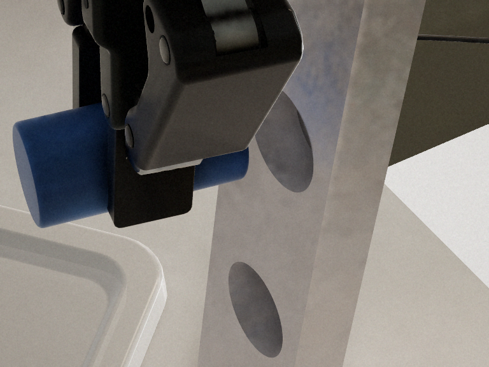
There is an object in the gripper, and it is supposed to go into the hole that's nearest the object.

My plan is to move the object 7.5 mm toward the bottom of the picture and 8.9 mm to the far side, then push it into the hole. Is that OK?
No. Swing the object's rear end 6° toward the bottom of the picture and 10° to the near side, pivoting on its leading end. Then make that move, and slide it straight in.
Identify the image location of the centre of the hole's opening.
[281, 138]
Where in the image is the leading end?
[232, 127]
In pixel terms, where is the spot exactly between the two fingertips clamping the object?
[130, 171]
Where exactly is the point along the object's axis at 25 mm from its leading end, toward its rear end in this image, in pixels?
[144, 147]
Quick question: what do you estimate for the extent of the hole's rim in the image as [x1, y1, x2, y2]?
[251, 83, 313, 192]
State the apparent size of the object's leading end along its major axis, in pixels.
106 px
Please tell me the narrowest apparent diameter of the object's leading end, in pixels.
28 px
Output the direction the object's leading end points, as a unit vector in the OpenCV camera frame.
[0.94, -0.23, 0.26]
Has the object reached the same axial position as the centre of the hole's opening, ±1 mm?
No
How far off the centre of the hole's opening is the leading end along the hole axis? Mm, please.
17.4 mm
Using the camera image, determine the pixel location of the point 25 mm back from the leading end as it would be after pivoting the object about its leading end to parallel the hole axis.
[151, 155]
